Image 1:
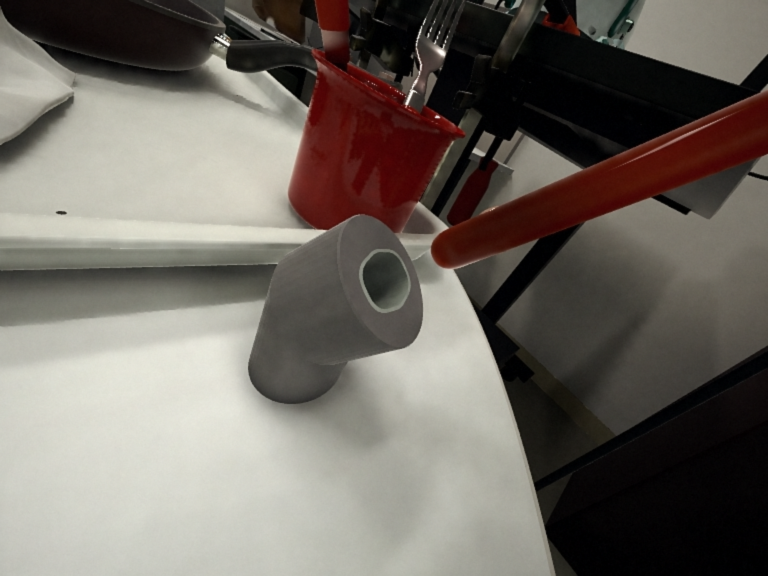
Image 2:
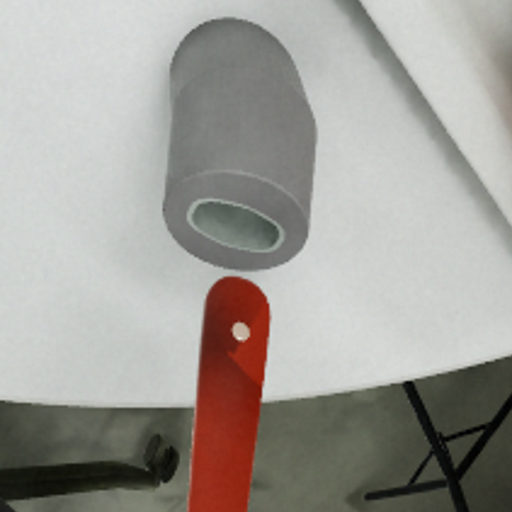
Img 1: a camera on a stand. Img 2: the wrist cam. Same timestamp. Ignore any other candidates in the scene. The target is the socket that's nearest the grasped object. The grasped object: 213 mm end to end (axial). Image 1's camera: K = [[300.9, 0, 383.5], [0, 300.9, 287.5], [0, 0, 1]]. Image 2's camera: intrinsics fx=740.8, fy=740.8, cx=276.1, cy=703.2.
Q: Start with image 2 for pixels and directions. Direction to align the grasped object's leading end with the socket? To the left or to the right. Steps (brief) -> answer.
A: Leading end at (240, 279), socket at (236, 226)
Gap along the axis ≈ 14.1 mm
Pushed straight in, it lands at (245, 227)
Its miss has a component of 9.1 px to the right
Scale that way ≈ 3.86 px/mm
Offset = 9.1 / 3.86 = 2.4 mm
Final answer: left

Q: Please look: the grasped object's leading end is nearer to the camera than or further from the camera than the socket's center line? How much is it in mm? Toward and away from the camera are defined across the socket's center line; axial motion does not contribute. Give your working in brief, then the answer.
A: Image 2: leading end at (240, 279), socket at (236, 226)
Image 1: leading end at (434, 255), socket at (388, 278)
Let g be the gap along the axis, d the offset away from image 2's camera, and s the offset to the right in image 2
s ≈ 2.4 mm
In image 2 it looks 11.4 mm out along the axis: 0.83 g + 0.56 d = 11.4
In image 1 it looks -1.3 mm across the axis (down is positive): 0.92 d - 0.39 s = -1.3
Solving: g = 14.0 mm, d = -0.4 mm
Final answer: nearer, 0.4 mm
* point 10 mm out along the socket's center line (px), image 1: (419, 266)
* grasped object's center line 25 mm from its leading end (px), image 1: (538, 213)
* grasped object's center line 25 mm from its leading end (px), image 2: (231, 373)
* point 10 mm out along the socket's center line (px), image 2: (232, 264)
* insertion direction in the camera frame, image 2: [0.09, -1.00, 0.03]
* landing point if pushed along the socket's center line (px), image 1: (389, 273)

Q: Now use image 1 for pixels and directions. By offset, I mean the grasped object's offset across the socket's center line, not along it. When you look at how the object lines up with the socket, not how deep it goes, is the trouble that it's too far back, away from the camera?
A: Yes
